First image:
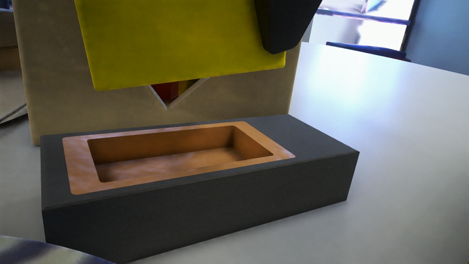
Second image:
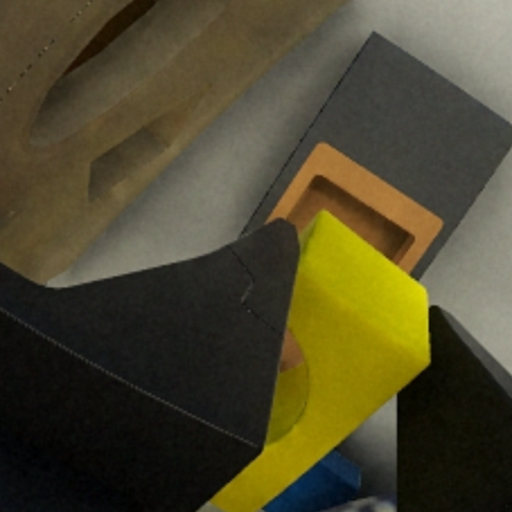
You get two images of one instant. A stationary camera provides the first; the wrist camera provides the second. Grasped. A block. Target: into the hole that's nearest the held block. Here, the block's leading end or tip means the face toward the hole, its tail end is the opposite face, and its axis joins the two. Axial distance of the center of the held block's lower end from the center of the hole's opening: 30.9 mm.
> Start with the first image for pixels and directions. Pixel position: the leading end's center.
(187, 66)
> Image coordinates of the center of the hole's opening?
(182, 147)
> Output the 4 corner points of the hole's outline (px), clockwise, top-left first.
(86, 139), (234, 125), (275, 155), (100, 183)
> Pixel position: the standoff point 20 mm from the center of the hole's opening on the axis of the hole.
(185, 96)
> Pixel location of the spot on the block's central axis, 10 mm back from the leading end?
(185, 36)
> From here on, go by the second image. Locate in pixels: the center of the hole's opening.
(304, 297)
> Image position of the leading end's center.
(291, 339)
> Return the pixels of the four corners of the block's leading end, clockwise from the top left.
(322, 205), (429, 289), (268, 442), (173, 377)
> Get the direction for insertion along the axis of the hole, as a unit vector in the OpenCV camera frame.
[0.05, -0.13, 0.99]
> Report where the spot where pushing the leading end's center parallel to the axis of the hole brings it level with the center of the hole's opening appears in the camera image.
(304, 297)
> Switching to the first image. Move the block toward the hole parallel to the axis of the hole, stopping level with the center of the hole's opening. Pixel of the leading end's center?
(183, 147)
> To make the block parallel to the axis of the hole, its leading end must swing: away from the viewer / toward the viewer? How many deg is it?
6° toward
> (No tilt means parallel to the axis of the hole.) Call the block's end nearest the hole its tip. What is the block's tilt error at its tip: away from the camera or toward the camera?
The tip is off by 6° away from the camera.
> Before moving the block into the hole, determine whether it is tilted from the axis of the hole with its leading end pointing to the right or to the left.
right
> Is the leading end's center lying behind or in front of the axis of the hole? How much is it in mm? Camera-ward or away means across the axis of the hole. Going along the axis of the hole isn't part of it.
0.1 mm in front
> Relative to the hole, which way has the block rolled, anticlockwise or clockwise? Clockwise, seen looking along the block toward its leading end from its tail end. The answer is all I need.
clockwise
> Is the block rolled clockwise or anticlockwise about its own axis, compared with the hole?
clockwise
